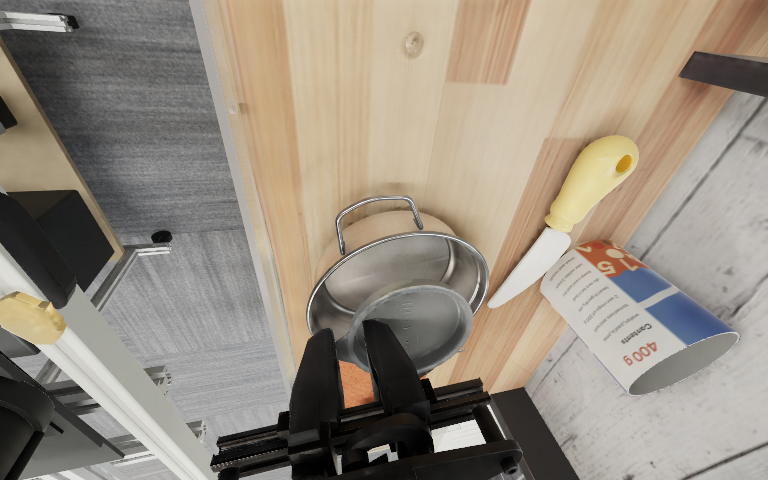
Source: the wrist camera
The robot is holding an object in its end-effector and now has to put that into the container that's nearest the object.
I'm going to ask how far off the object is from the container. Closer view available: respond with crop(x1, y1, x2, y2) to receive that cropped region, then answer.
crop(180, 60, 550, 430)
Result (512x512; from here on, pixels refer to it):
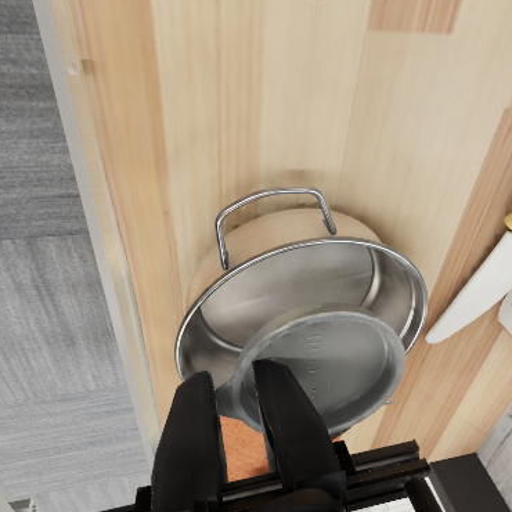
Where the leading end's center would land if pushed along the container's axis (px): [310, 353]
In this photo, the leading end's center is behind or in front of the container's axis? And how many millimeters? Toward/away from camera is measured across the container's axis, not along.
Behind, 5.5 mm
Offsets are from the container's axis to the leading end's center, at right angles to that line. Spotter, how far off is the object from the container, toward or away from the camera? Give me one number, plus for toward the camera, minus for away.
-5.5 mm
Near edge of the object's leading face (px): [294, 308]
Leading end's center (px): [315, 365]
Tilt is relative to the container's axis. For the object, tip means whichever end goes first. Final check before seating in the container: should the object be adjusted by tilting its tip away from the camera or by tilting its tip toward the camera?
It should be adjusted by tilting its tip 6° toward the camera.
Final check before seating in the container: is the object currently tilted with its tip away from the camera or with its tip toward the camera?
It is tilted with its tip 6° away from the camera.
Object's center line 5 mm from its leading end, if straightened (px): [319, 377]
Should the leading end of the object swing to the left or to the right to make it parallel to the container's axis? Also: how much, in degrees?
0 degrees
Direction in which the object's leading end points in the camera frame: [-0.20, -0.52, 0.83]
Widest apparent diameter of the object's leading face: 163 px
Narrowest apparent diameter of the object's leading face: 109 px
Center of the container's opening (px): [308, 344]
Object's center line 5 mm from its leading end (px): [318, 376]
